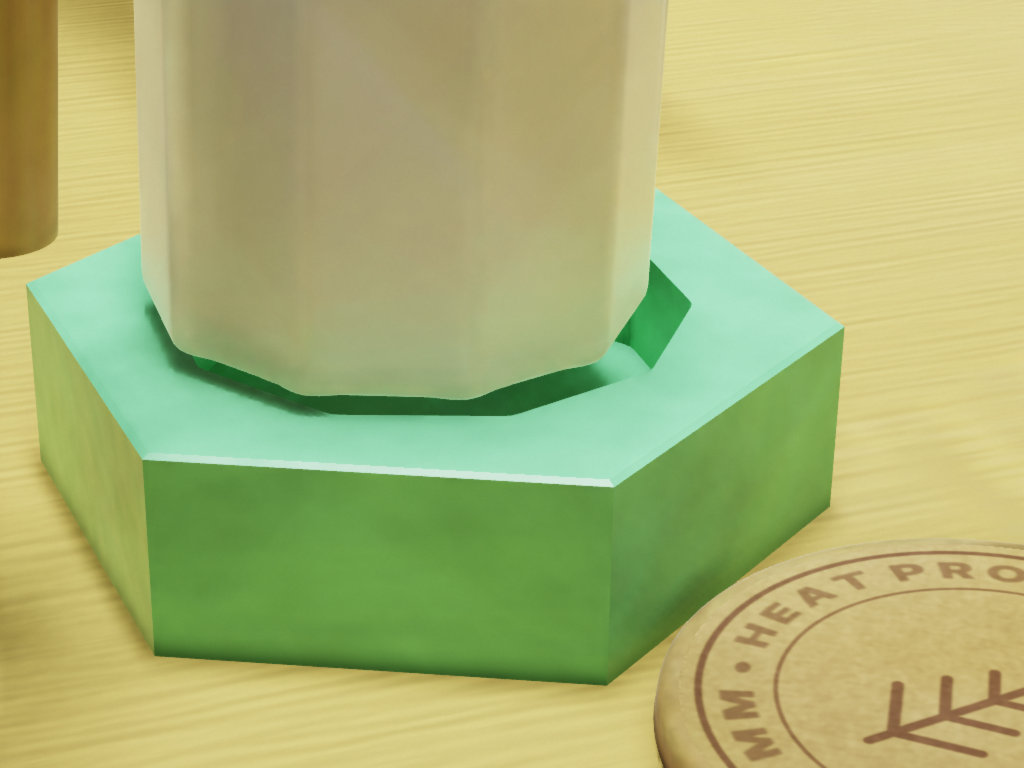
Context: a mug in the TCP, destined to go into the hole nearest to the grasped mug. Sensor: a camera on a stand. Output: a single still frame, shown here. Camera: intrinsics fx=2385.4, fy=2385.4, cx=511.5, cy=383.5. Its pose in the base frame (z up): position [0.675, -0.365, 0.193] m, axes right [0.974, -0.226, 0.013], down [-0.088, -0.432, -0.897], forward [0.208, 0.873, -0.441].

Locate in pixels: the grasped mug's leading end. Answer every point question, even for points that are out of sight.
(395, 299)
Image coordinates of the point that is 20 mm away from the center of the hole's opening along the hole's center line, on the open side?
(429, 191)
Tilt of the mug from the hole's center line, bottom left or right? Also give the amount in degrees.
left, 1 deg
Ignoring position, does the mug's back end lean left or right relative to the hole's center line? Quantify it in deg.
right, 1 deg
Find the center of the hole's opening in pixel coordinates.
(429, 301)
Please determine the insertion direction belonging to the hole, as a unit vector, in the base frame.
[0.00, 0.00, -1.00]
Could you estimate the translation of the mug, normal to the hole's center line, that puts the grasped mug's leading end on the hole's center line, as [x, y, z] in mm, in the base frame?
[6.1, 1.6, 0.0]
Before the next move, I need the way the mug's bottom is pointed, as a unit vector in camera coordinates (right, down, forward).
[-0.03, 0.90, 0.44]
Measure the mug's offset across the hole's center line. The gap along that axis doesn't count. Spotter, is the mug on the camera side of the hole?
Yes
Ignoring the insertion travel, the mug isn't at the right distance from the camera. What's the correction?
Move it farther from the camera.
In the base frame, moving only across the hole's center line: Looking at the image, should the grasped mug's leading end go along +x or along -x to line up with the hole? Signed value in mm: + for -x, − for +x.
-6.1
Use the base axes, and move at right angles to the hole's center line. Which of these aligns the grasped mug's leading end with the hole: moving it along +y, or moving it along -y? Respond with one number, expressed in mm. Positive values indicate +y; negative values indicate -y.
1.6
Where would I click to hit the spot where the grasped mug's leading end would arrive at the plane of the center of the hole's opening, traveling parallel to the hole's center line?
(395, 308)
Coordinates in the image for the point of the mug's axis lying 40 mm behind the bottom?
(398, 70)
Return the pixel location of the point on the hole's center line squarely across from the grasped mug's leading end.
(429, 292)
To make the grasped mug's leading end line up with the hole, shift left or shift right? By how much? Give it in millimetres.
right, 5.7 mm
